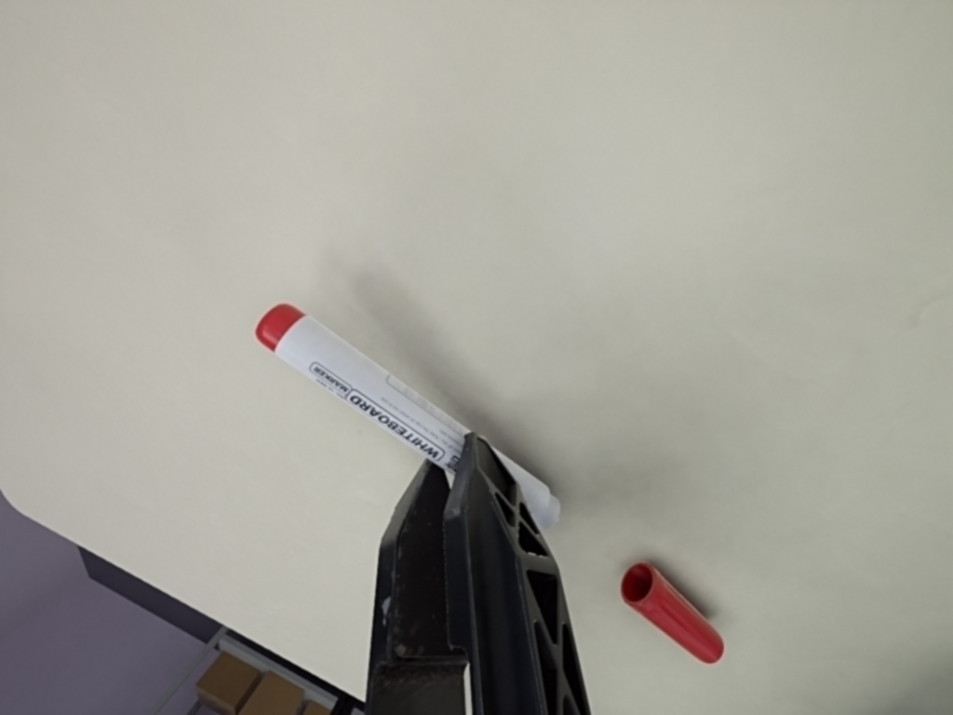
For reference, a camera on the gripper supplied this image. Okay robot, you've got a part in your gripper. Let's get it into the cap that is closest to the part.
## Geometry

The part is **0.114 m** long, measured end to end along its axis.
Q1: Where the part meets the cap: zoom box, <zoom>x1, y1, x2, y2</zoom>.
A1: <zoom>510, 390, 720, 600</zoom>
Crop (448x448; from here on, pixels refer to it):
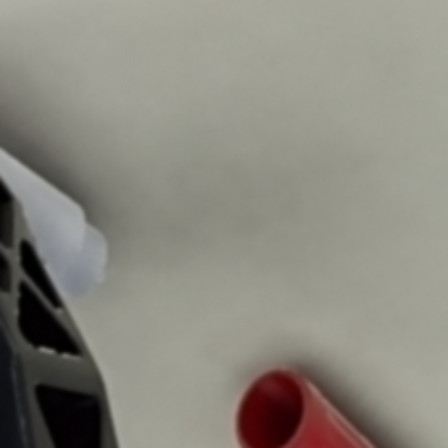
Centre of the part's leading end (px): (101, 278)
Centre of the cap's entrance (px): (271, 412)
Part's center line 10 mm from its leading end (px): (56, 246)
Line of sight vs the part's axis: 54.9°
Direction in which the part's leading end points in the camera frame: [0.77, 0.60, 0.20]
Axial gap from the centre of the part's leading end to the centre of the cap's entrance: 34.8 mm
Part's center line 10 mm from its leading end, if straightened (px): (56, 238)
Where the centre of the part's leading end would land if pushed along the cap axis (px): (255, 413)
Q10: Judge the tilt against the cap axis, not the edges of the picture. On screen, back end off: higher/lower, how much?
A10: Lower, 5.4°
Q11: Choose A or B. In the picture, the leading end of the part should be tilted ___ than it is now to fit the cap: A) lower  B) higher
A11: A
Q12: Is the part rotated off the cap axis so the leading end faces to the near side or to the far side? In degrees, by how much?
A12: 8.2° to the far side
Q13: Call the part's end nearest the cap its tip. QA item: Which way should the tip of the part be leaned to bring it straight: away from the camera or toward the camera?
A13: The tip should be leaned 8.2° toward the camera.
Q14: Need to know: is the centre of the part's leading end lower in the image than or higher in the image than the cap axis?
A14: Lower
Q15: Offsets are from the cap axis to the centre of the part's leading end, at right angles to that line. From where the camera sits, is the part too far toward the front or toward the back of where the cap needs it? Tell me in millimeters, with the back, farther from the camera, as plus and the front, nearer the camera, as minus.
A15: +2.9 mm
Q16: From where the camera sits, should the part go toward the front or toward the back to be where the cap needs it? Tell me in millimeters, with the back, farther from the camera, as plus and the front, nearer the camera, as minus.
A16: -2.9 mm
